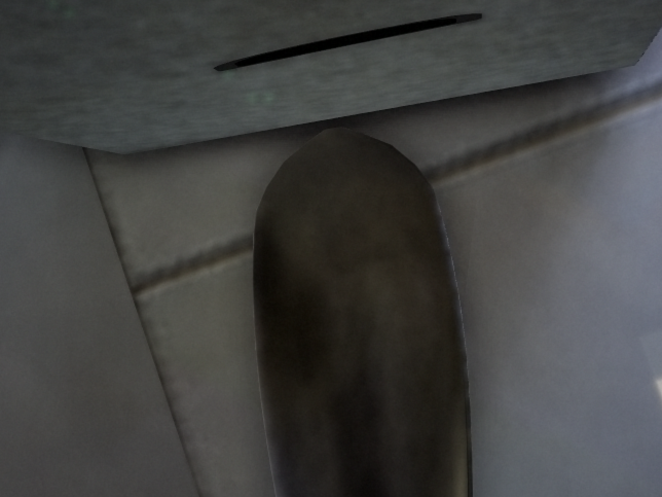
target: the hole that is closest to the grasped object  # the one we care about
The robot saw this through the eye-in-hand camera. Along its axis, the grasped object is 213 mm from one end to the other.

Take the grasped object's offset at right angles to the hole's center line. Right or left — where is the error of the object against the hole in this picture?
Left

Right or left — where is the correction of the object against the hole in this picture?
Right

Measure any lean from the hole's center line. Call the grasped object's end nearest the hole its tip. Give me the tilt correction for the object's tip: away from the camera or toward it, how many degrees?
Toward the camera, 8.0°

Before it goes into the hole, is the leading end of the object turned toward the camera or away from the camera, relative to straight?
away

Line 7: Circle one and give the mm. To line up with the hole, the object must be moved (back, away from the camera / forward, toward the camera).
Forward, toward the camera, 7 mm

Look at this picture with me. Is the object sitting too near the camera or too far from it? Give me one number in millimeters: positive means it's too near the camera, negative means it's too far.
-7 mm
